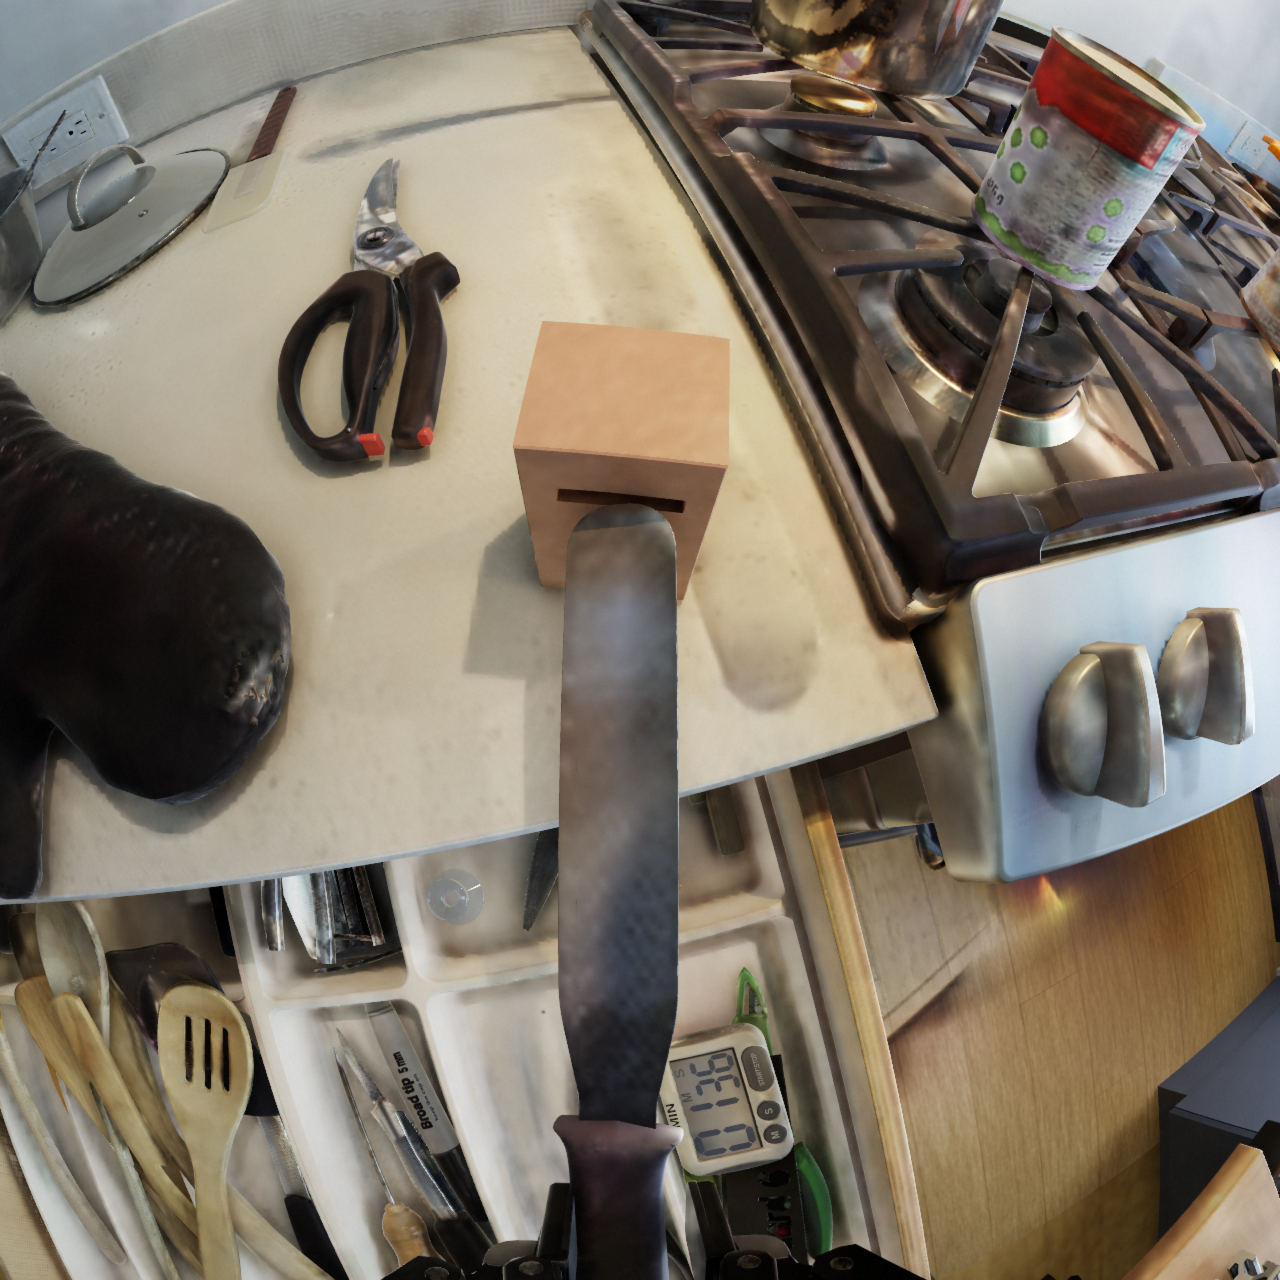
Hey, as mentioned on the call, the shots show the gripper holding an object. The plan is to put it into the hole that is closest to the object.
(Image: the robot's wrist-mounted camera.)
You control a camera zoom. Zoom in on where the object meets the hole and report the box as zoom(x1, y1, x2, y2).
zoom(390, 450, 900, 960)
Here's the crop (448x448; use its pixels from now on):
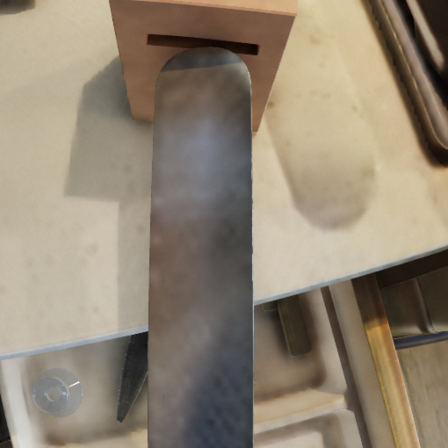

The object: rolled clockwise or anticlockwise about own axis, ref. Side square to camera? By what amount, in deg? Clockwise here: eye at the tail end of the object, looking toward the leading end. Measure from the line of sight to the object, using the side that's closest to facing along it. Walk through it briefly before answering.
Across its leading end, its midline runs from [175, 50] to [228, 45]
Square to the camera, that would run from [175, 47] to [229, 47]
So it's rolled about 13° anticlockwise
Answer: Anticlockwise, 13°

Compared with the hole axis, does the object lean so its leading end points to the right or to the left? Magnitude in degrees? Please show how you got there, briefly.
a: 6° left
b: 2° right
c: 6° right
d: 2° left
Leading end at [202, 47]
50 mm back along its center line: [202, 230]
If it were straight, that would be at [183, 226]
The difference has a component of 19.8 px to the right
At about 3.99 px/mm, that's 19.8 / 3.99 = 5.0 mm
Its tail end leans asin(5.0 / 50) = 6° that way, so its leading end points to the left
Answer: a

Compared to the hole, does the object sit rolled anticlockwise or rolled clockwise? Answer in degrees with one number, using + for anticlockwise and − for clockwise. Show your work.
Across its leading end, its midline runs from [175, 50] to [228, 45]
Matched to the hole, that would run from [175, 47] to [229, 48]
So it's rolled about 14° anticlockwise
Answer: +14

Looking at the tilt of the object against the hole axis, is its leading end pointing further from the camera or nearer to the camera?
Nearer

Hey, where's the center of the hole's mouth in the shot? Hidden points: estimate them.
[202, 44]

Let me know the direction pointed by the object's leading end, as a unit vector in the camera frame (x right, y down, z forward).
[-0.01, -0.98, 0.18]

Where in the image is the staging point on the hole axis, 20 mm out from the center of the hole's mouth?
[195, 109]

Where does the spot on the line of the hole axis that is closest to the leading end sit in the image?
[201, 48]
